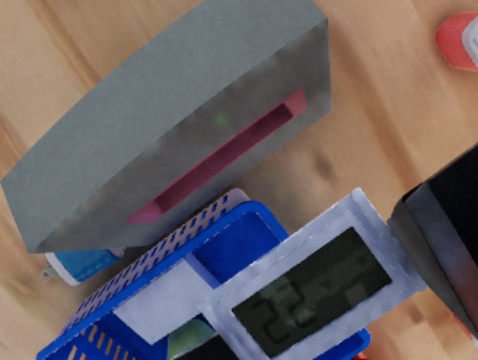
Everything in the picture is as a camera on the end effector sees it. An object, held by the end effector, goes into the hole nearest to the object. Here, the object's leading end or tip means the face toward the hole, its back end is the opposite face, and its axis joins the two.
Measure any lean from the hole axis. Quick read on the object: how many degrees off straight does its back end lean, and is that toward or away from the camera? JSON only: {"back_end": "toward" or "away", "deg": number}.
{"back_end": "away", "deg": 5}
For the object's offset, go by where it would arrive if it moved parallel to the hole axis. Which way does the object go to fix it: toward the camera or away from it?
Away from the camera, 19 mm.
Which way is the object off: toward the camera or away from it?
Toward the camera, 19 mm.
